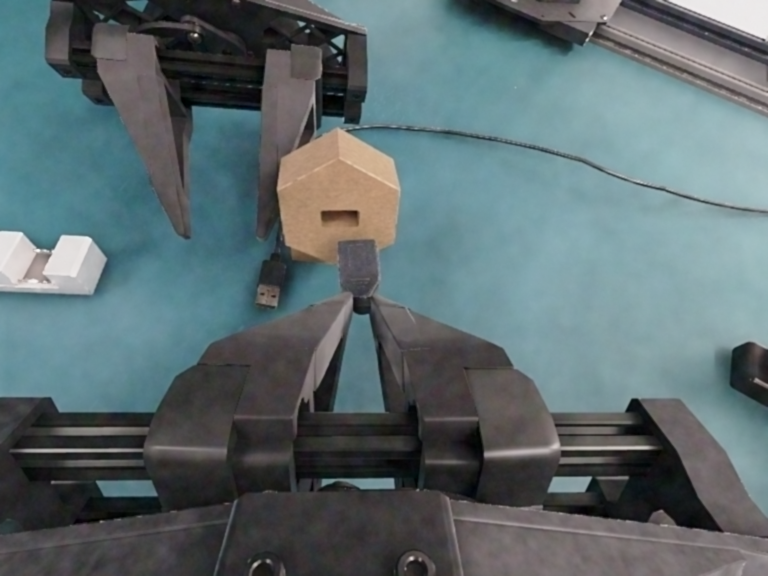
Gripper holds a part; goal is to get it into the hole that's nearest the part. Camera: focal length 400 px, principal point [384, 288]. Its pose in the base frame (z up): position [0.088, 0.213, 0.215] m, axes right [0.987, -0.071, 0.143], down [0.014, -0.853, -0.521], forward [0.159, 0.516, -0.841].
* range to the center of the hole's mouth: 19.6 cm
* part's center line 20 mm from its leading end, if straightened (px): [359, 276]
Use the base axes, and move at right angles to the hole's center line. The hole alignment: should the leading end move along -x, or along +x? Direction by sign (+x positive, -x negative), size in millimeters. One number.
-6.9
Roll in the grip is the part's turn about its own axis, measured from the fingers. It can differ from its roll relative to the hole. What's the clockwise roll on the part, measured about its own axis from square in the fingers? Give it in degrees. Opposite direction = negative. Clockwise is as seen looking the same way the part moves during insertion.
0
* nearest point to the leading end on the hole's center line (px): [341, 242]
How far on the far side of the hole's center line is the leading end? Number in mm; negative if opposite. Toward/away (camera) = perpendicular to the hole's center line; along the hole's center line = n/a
2.3
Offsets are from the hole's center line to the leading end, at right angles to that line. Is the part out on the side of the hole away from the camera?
Yes
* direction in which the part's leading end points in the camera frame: [-0.10, -0.82, 0.56]
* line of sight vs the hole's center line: 37 degrees
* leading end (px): [356, 245]
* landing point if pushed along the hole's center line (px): [354, 221]
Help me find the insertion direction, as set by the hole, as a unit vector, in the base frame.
[-0.01, 0.98, -0.22]
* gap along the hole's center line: 17.6 mm
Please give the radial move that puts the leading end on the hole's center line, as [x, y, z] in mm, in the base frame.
[-6.9, 0.3, 1.4]
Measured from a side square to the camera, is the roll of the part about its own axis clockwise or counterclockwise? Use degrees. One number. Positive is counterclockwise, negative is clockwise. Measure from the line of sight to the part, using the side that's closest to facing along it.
-3
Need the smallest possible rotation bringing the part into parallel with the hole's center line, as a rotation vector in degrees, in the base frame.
[-9, 0, -1]
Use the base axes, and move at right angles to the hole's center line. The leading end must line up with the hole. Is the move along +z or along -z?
+z
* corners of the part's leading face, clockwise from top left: [337, 239], [376, 238], [375, 251], [337, 252]
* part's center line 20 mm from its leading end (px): [359, 281]
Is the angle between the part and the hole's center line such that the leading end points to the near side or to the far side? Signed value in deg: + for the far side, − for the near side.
-9
